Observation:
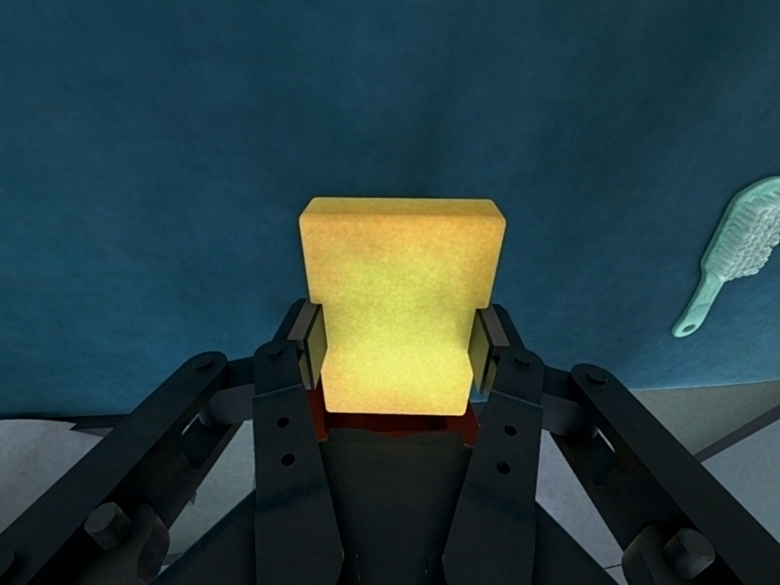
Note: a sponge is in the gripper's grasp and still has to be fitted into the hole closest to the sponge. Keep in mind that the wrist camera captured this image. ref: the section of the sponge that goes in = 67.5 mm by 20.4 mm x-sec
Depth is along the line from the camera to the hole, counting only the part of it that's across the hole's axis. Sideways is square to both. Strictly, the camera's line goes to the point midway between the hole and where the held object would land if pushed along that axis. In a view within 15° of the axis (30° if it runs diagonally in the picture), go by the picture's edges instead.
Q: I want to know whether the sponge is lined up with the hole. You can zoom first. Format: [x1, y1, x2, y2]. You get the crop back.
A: [230, 190, 600, 560]
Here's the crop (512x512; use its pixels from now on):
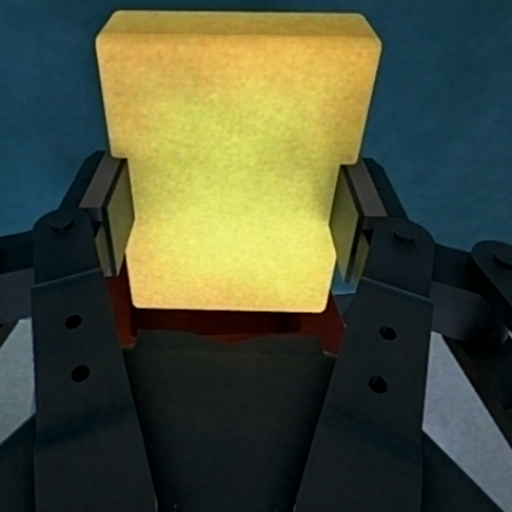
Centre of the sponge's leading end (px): (228, 288)
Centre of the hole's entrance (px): (217, 307)
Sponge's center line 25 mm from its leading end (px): (229, 240)
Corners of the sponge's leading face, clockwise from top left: (143, 264), (316, 268), (324, 314), (132, 309)
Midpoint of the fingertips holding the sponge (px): (232, 167)
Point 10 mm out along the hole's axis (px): (225, 294)
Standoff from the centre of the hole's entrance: 16.0 mm
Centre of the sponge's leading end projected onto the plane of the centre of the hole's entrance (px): (216, 310)
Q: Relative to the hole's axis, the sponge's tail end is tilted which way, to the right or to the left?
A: Left
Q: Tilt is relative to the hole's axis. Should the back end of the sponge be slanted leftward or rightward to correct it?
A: It should be slanted rightward.
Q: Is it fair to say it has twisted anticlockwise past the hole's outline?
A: No
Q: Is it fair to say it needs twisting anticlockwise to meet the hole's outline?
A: Yes
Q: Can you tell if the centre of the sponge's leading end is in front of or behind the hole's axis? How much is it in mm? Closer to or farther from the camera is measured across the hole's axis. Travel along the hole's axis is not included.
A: In front, 1.2 mm
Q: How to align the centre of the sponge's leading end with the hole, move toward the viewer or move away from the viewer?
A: Away
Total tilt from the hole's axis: 18 degrees
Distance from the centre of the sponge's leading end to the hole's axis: 1.2 mm
